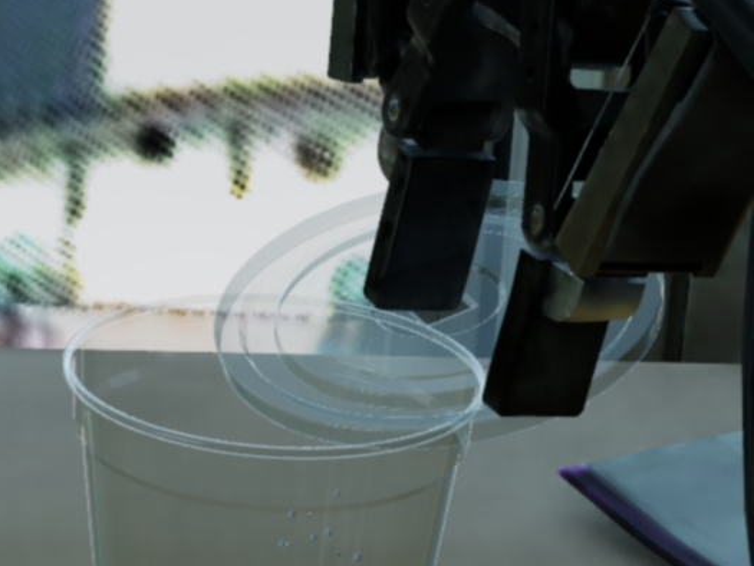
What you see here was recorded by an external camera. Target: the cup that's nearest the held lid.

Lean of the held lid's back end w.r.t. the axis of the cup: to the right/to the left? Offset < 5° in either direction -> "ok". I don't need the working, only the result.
Left
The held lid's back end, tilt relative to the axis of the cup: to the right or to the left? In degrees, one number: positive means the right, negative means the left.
-11
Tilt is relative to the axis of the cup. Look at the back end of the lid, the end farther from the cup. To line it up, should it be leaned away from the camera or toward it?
Away
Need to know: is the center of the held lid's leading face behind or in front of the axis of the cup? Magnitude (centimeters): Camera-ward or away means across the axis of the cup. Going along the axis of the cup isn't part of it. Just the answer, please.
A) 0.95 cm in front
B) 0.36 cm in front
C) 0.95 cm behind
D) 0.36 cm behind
A
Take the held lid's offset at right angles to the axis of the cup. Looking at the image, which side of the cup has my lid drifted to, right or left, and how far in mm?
Right, 35.5 mm
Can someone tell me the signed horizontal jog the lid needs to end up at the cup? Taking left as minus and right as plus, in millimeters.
-35.5 mm
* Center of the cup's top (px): [275, 366]
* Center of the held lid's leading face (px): [440, 318]
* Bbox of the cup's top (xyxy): [61, 291, 485, 450]
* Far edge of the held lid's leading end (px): [435, 201]
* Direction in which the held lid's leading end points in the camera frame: [0.14, 0.83, 0.54]
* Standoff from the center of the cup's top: 1.80 cm
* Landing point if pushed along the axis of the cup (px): [433, 394]
